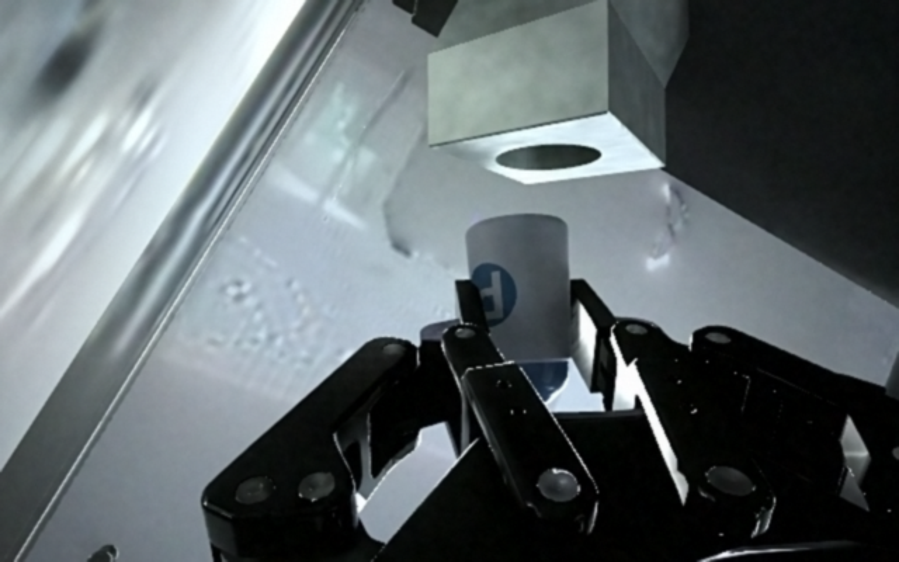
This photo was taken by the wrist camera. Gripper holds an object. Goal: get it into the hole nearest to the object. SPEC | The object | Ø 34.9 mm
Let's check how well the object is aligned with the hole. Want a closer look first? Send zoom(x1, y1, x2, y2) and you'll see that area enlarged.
zoom(240, 40, 650, 450)
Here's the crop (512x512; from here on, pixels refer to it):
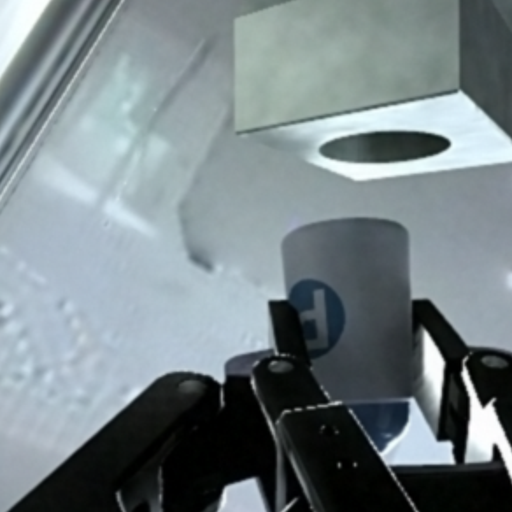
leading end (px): (343, 233)
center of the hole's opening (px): (383, 148)
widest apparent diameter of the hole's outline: 133 px
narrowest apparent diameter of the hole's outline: 32 px
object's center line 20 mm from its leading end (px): (348, 305)
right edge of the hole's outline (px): (450, 145)
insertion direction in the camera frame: [0.00, -1.00, 0.01]
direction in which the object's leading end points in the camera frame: [-0.04, -0.99, 0.16]
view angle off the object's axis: 75°
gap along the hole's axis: 23.4 mm
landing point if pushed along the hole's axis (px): (343, 147)

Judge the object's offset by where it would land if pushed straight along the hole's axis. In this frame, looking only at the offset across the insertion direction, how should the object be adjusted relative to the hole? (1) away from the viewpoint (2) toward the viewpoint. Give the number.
1

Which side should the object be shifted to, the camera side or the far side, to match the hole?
The far side, 3.2 mm.

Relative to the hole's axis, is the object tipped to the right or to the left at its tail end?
right

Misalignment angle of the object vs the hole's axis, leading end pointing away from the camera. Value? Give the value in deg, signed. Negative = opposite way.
8
